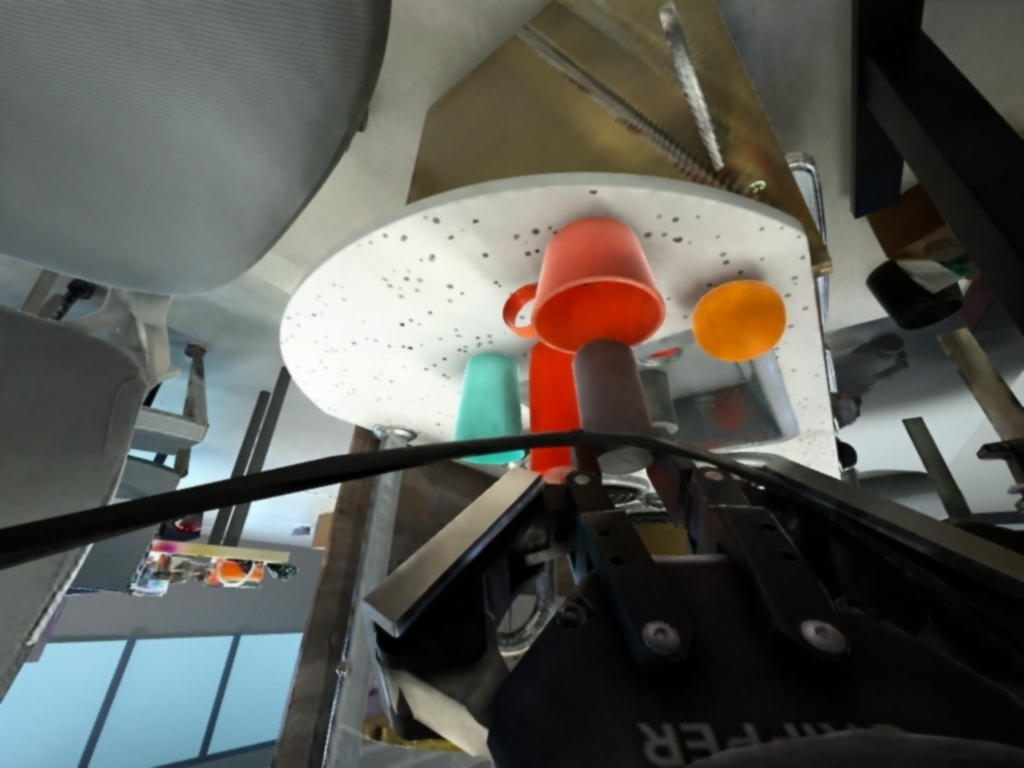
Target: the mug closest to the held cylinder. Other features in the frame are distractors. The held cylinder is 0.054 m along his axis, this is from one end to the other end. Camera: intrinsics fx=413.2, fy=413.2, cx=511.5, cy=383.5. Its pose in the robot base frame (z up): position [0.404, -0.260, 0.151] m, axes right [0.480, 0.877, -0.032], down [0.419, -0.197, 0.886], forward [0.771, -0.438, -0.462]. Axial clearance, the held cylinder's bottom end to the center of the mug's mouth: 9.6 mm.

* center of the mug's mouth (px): (596, 321)
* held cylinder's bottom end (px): (601, 354)
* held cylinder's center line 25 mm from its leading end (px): (610, 399)
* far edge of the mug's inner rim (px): (599, 353)
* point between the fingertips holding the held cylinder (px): (616, 445)
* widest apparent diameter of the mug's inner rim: 125 px
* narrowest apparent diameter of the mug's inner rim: 72 px
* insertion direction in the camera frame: [0.03, -0.89, 0.46]
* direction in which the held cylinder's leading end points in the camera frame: [-0.02, -0.79, 0.61]
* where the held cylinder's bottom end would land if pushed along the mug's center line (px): (600, 337)
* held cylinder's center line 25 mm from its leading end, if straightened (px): (605, 404)
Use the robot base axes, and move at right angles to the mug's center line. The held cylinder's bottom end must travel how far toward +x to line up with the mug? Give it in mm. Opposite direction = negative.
-12.3
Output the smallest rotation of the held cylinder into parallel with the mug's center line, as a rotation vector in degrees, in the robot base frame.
[7, 7, 0]
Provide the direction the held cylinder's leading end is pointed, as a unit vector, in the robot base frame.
[0.13, -0.13, -0.98]
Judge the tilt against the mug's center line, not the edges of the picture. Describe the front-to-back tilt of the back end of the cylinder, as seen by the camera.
Leaning toward the camera
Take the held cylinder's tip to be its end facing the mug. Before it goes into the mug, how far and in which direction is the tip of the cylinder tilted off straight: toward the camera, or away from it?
9° away from the camera
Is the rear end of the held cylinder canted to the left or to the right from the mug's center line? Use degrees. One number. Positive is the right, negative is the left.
5
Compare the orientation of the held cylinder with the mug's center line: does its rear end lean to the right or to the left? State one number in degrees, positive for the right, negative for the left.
5
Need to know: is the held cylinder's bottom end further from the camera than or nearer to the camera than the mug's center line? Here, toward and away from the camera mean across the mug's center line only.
further
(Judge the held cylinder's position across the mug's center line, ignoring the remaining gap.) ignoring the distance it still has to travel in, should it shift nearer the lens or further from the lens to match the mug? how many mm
nearer the lens, 12.4 mm
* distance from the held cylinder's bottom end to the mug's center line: 12.5 mm
